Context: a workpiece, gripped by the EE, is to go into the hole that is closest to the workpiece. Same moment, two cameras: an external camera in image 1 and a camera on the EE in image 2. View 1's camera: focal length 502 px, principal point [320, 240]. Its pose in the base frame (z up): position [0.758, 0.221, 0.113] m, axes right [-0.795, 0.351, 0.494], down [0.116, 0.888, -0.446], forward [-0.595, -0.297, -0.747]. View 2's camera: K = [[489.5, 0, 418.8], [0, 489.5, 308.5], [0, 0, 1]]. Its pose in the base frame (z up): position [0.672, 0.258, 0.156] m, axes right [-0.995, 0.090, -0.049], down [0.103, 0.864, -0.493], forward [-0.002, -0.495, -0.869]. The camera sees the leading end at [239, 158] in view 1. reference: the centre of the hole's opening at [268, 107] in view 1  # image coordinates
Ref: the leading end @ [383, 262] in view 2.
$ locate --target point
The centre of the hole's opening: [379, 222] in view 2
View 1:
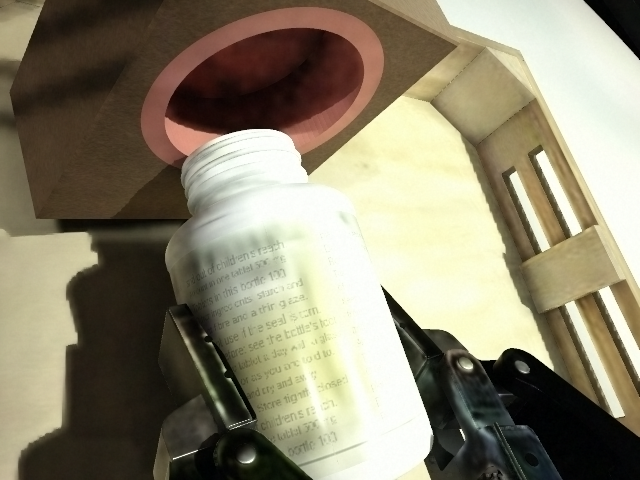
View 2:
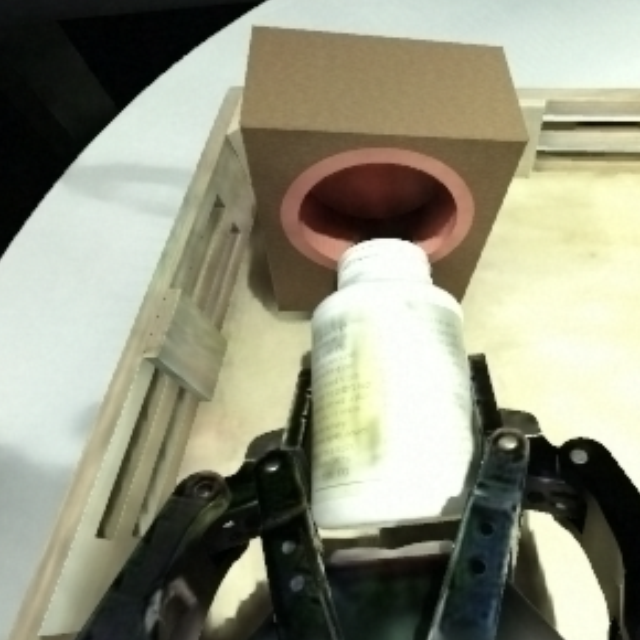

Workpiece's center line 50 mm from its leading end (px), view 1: [287, 315]
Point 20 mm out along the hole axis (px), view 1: [293, 168]
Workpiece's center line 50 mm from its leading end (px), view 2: [392, 384]
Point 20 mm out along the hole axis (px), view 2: [382, 268]
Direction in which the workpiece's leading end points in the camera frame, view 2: [-0.09, -0.90, 0.43]
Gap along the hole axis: 2.5 mm
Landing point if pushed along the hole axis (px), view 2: [383, 257]
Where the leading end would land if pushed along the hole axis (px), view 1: [236, 152]
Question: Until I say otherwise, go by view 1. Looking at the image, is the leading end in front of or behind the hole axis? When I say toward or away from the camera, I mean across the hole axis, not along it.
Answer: Behind
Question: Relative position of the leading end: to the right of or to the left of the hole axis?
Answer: Left
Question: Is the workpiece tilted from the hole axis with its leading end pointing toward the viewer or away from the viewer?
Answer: Toward
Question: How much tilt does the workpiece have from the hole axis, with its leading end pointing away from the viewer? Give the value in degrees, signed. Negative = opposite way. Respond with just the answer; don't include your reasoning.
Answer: -3
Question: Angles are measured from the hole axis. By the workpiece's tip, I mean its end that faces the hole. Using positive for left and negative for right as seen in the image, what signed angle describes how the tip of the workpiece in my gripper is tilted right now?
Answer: -3°
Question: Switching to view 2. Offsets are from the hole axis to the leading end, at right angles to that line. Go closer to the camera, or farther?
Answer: Closer.
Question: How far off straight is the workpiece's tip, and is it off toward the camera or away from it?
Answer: 4°, toward the camera
